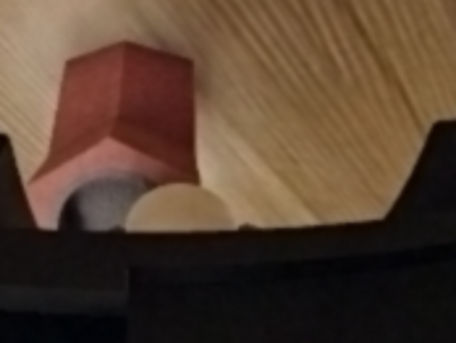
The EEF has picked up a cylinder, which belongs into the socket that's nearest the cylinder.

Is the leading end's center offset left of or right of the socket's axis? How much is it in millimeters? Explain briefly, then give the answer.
Leading end at (180, 232), socket at (115, 231)
Gap along the axis ≈ 12.5 mm
Pushed straight in, it lands at (179, 217)
Its miss has a component of 62.8 px right
Scale that way ≈ 3.57 px/mm
Offset = 62.8 / 3.57 = 17.6 mm
Answer: right, 17.6 mm

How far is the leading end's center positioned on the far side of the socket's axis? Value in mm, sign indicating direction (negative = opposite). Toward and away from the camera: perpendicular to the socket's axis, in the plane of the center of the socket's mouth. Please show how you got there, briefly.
Leading end at (180, 232), socket at (115, 231)
Gap along the axis ≈ 12.5 mm
Pushed straight in, it lands at (179, 217)
Its miss has a component of 18.0 px closer to the camera
Scale that way ≈ 3.24 px/mm
Offset = 18.0 / 3.24 = 5.6 mm
Answer: -5.6

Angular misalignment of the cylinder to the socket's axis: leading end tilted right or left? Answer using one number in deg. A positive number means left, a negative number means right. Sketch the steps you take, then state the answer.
Leading end at (180, 232)
10 mm back along its center line: (181, 250)
If it were straight, that would be at (181, 245)
The difference has a component of 0.5 px right
At about 4.04 px/mm, that's 0.5 / 4.04 = 0.1 mm
Its back end leans asin(0.1 / 10) = 1° that way, so its leading end points left
Answer: 1
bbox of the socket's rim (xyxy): [58, 176, 173, 282]
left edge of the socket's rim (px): (57, 225)
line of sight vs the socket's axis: 20 degrees
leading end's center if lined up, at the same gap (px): (112, 246)
